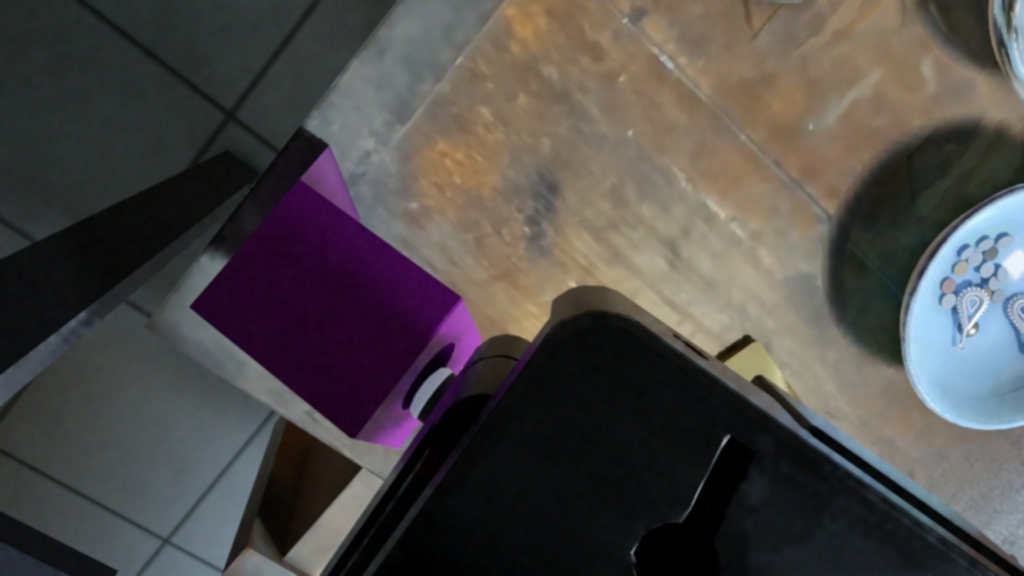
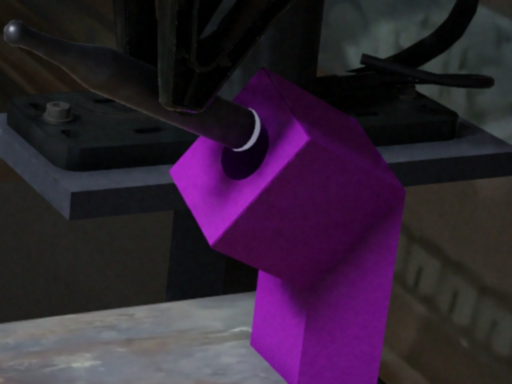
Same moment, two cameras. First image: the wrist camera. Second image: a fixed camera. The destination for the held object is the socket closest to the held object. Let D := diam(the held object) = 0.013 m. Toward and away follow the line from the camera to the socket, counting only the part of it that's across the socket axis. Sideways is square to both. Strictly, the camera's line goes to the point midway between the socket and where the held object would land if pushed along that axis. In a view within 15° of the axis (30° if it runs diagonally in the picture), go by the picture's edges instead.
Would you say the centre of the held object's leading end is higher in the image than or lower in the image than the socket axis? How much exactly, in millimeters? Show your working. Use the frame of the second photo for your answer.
Leading end at (248,132), socket at (244,150)
Gap along the axis ≈ 1.3 mm
Pushed straight in, it lands at (251,133)
Its miss has a component of 17.7 px toward the top of the picture
Scale that way ≈ 3.39 px/mm
Offset = 17.7 / 3.39 = 5.2 mm
So: Higher, 5.2 mm
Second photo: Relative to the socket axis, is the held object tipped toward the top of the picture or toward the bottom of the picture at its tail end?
Down
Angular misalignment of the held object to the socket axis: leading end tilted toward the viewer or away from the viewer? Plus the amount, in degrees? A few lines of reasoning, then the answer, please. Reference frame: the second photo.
If it were straight, the held object would be seen about 49° from end-on
It's seen about 50° from end-on
Its tail end leans 50 - 49 = 1° away from the viewer, so its leading end points toward the viewer
So: Toward, 1 degree
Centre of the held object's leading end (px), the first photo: (422,386)
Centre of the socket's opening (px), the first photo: (428,376)
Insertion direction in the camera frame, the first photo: [-0.80, -0.57, 0.20]
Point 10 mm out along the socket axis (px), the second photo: (222,138)
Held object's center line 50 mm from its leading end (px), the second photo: (120,77)
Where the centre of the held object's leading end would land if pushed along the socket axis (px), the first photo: (418,382)
